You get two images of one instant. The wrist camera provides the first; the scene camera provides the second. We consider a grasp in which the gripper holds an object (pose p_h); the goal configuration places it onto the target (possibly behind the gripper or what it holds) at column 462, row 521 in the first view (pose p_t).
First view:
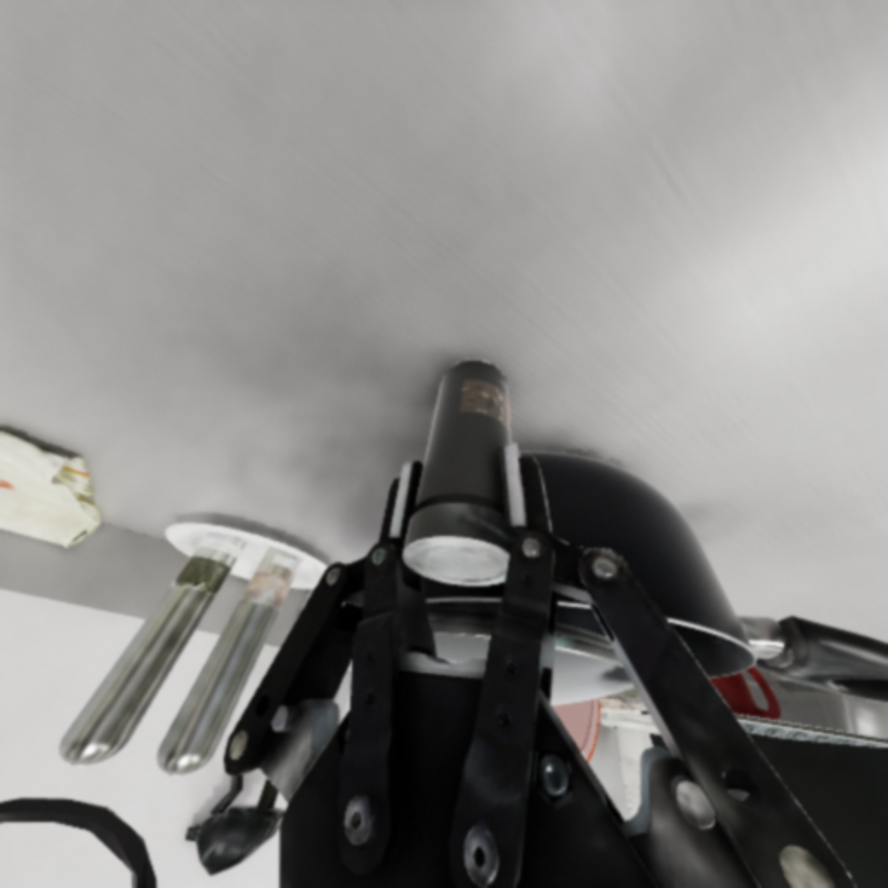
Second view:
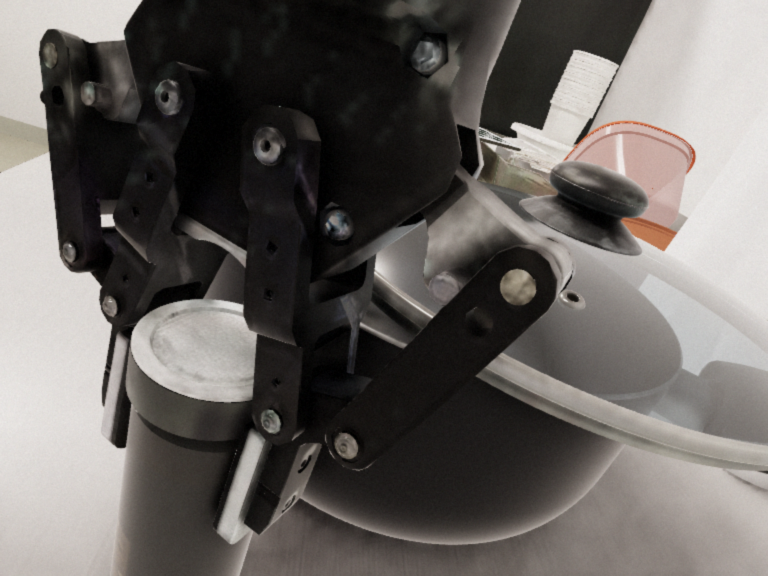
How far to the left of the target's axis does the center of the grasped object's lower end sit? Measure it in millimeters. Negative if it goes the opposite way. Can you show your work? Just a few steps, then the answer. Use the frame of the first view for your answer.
Leading end at (461, 531), target at (462, 521)
Gap along the axis ≈ 5.2 mm
Pushed straight on, it lands at (462, 519)
Its miss has a component of 0.3 px to the left
Scale that way ≈ 2.54 px/mm
Offset = 0.3 / 2.54 = 0.1 mm
=> 0.1

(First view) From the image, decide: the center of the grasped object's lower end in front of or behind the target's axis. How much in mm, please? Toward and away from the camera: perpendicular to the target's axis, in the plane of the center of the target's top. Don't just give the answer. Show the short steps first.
The first view: leading end at (461, 531), target at (462, 521)
The second view: leading end at (212, 382), target at (216, 394)
Let g be the gap along the axis, d the offset away from the first view's camera, and s the offset to the right in the first view
s ≈ -0.1 mm
In the first view it looks 3.7 mm out along the axis: 0.88 g + 0.47 d = 3.7
In the second view it looks -1.6 mm across the axis (right is positive): 0.86 d - 0.51 s = -1.6
Solving: g = 5.2 mm, d = -1.9 mm
=> 1.9 mm in front
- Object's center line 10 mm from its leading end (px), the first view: (459, 557)
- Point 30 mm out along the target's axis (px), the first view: (455, 604)
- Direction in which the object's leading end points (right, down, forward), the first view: [0.12, -0.73, 0.68]
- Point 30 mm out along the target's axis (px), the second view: (237, 302)
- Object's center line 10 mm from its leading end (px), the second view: (219, 352)
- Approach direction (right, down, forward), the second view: [-0.32, 0.84, 0.43]
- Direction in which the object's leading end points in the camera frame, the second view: [-0.32, 0.84, 0.43]
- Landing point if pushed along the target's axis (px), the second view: (209, 396)

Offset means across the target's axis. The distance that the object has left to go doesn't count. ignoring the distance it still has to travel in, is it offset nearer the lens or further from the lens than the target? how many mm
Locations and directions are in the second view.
nearer the lens, 1.1 mm

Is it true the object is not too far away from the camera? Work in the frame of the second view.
Yes
